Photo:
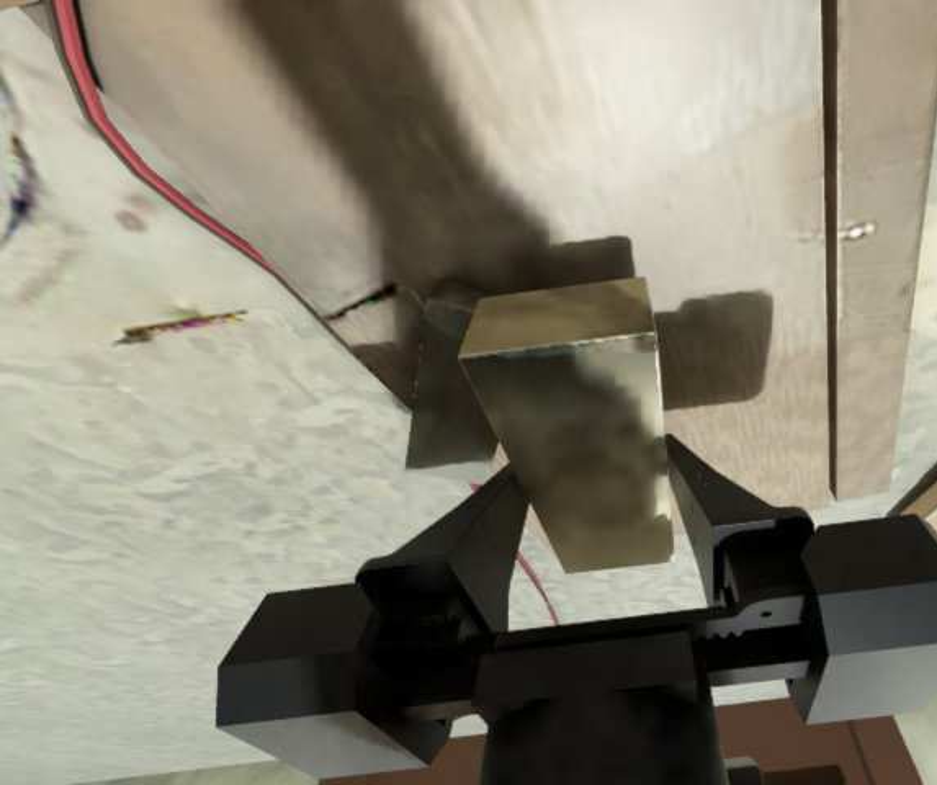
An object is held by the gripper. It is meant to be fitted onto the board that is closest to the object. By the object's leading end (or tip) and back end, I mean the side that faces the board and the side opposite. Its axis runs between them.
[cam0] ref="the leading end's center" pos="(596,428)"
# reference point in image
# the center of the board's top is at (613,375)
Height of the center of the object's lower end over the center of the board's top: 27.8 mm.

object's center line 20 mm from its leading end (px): (597,462)
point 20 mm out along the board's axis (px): (614,402)
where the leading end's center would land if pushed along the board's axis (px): (595,389)
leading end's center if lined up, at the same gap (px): (615,413)
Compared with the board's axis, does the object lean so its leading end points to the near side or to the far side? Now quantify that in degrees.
2 degrees to the near side
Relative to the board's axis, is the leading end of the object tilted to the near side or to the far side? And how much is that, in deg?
2 degrees to the near side
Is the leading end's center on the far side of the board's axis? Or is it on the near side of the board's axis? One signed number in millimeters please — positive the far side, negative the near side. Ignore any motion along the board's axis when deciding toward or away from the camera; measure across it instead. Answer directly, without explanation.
8.9
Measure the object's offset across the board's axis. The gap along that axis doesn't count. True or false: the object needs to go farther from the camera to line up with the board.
False
